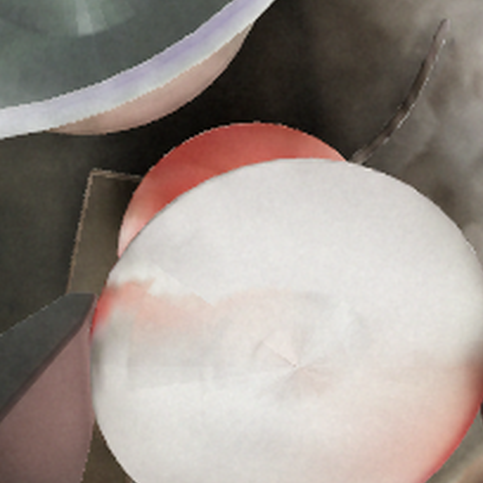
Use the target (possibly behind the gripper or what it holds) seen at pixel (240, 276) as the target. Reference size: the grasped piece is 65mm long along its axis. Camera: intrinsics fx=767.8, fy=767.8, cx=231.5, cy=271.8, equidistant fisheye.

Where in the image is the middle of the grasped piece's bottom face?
(250, 251)
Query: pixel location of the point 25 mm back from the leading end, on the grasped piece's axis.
(261, 284)
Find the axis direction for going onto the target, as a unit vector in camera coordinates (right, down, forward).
[-0.08, -0.17, 0.98]
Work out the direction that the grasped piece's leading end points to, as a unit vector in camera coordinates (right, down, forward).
[-0.06, -0.26, 0.96]
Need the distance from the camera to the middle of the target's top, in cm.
17.3 cm
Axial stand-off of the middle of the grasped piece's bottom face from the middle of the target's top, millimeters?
Can't tell exactly from nearly end-on: roughly 0 to 12 mm. A side view would settle it.
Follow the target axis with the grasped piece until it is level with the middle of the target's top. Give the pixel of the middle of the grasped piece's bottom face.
(246, 246)
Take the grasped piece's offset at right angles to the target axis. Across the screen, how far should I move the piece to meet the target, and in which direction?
1.2 mm to the left
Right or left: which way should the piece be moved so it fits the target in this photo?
left
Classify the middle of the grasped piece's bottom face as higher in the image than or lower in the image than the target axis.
higher
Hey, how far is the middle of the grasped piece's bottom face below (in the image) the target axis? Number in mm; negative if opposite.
-6.7
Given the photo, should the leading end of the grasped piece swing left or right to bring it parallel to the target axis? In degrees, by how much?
left, 1 degree
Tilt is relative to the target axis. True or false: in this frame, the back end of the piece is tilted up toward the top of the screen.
False
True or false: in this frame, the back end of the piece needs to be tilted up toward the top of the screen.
True
